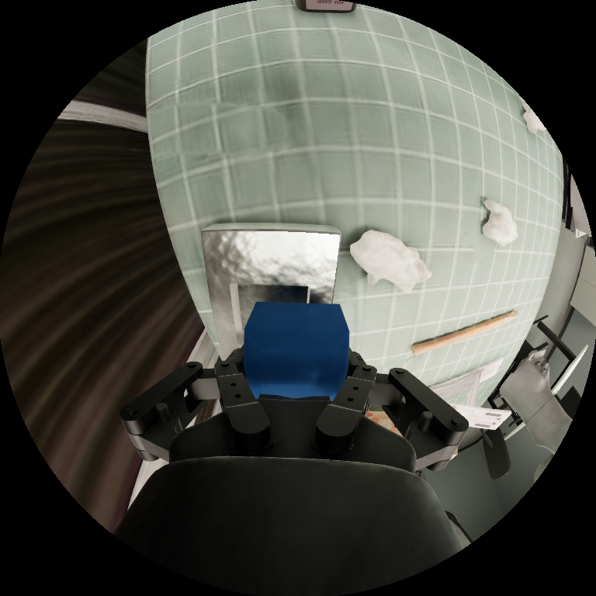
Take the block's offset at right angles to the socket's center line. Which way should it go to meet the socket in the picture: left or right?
Left
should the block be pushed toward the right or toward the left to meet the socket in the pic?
toward the left
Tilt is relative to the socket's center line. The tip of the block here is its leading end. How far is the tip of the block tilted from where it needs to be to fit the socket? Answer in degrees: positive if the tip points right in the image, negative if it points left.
+1.6°
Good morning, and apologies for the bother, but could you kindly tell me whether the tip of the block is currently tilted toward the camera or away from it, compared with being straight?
Away
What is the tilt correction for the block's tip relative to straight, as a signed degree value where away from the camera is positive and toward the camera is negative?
-3.9°
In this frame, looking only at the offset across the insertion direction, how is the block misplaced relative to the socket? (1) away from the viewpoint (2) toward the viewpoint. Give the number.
1
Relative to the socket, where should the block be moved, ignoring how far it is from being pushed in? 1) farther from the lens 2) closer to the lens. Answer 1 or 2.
2
